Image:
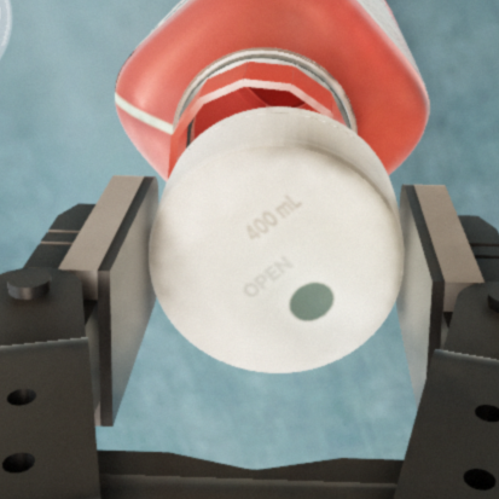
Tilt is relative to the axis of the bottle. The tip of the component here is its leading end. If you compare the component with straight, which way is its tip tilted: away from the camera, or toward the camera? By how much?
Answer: Toward the camera, 3 degrees
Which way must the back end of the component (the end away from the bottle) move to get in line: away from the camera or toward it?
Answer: Toward it
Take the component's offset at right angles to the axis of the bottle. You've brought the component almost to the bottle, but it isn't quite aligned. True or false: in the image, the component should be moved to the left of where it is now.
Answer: True
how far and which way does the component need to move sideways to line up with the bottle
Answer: 5.0 mm left
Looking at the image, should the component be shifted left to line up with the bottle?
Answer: Yes
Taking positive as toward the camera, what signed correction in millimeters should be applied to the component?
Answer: +2.8 mm
